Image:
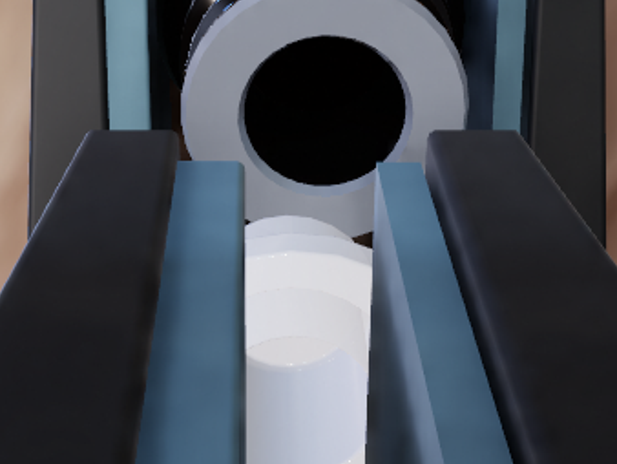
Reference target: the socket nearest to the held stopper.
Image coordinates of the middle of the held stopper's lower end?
(287, 295)
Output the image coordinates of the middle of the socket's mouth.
(325, 118)
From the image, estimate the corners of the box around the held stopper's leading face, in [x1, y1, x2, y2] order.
[198, 213, 377, 373]
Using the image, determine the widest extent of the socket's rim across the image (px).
166 px
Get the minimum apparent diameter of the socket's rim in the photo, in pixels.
151 px
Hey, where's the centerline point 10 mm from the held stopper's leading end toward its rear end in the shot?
(292, 385)
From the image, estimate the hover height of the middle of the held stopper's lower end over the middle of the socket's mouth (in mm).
17.6 mm
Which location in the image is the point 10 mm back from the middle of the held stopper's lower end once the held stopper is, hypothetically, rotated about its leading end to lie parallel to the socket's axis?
(293, 397)
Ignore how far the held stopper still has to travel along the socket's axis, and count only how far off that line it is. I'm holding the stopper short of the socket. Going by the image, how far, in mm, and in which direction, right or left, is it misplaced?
3.3 mm, left
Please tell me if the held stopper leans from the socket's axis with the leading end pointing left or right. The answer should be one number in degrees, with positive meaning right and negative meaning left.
0
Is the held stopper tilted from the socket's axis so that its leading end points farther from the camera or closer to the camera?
Farther
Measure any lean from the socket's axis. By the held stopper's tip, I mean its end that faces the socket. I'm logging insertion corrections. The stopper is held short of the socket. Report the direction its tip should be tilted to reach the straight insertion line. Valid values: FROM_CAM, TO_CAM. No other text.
TO_CAM
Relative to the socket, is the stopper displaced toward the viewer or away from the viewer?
Away from the viewer
